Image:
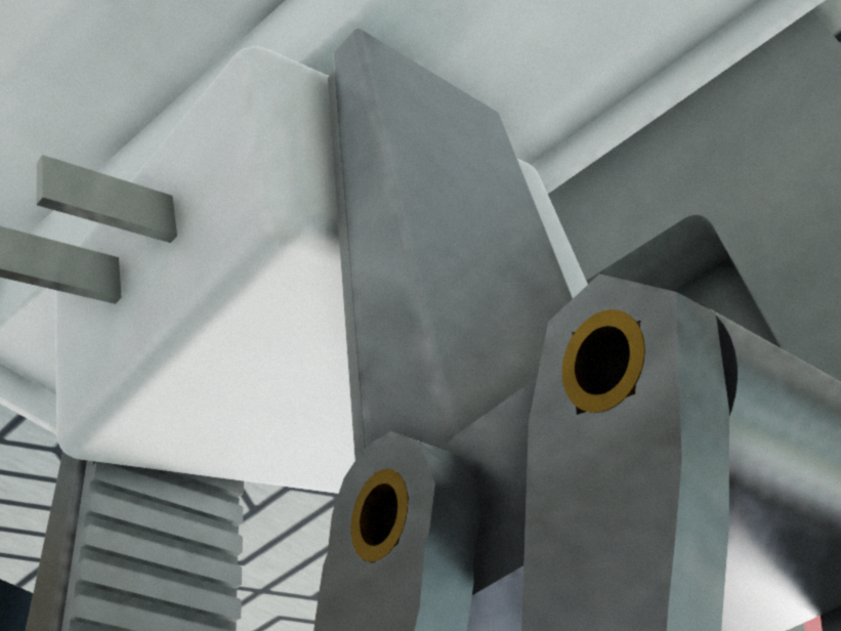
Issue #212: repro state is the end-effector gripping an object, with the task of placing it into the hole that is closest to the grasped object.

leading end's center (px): [456, 335]
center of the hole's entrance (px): [607, 369]
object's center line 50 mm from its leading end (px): [159, 254]
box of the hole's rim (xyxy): [459, 207, 800, 535]
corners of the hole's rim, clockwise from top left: [459, 360], [702, 207], [800, 382], [510, 535]
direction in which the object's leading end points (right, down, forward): [0.76, 0.30, 0.57]
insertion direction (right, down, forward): [0.66, 0.42, 0.62]
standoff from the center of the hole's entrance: 37 mm
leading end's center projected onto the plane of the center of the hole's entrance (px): [588, 402]
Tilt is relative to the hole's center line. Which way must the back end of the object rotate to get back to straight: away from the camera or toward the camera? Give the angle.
Toward the camera, 3.7°
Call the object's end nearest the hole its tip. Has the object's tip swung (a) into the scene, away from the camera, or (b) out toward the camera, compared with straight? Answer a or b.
b
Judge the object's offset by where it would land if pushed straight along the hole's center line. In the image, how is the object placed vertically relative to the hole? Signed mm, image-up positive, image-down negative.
-6 mm
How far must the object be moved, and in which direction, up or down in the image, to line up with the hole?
6 mm up
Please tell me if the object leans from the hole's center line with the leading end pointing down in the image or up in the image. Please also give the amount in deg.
up, 8.4 degrees
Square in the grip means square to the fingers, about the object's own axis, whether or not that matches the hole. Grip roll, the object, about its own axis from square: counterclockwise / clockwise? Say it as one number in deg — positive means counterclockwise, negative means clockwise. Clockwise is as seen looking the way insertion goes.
+0.7
